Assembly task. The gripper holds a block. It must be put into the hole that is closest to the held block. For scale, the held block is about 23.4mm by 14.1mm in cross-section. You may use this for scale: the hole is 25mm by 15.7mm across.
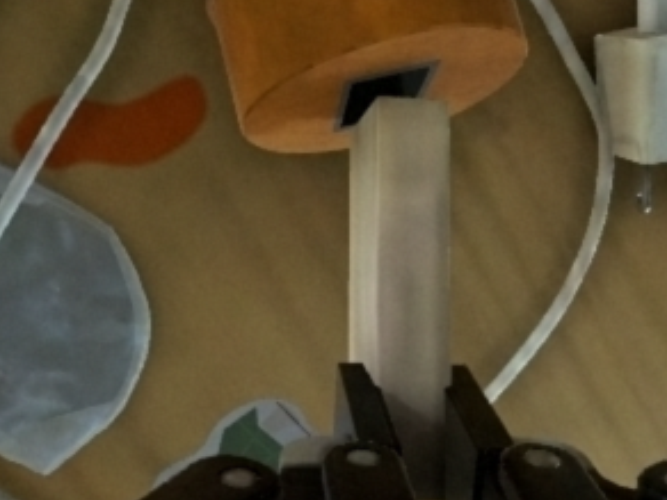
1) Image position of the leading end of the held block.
x=396, y=116
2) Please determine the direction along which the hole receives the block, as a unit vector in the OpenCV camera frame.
[-0.23, -0.97, 0.12]
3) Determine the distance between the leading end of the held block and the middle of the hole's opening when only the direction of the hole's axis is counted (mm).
5.8
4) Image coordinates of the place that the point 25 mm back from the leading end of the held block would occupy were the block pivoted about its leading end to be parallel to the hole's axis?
x=427, y=235
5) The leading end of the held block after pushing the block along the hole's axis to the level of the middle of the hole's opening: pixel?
x=389, y=89
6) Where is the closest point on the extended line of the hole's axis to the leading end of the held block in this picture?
x=389, y=125
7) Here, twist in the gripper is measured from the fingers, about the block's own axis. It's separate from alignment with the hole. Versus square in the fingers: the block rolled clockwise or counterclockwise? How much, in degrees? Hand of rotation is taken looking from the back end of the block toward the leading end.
6° clockwise
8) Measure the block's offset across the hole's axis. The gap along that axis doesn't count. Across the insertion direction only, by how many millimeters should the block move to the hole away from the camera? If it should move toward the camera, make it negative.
+4.6 mm
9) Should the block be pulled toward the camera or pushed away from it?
pushed
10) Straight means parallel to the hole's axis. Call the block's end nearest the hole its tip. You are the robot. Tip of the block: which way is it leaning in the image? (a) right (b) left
a
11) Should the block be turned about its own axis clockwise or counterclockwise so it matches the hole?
counterclockwise
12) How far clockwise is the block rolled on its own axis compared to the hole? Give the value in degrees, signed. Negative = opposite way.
+7
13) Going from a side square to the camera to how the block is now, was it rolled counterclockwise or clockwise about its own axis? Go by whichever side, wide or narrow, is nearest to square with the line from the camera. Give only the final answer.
clockwise
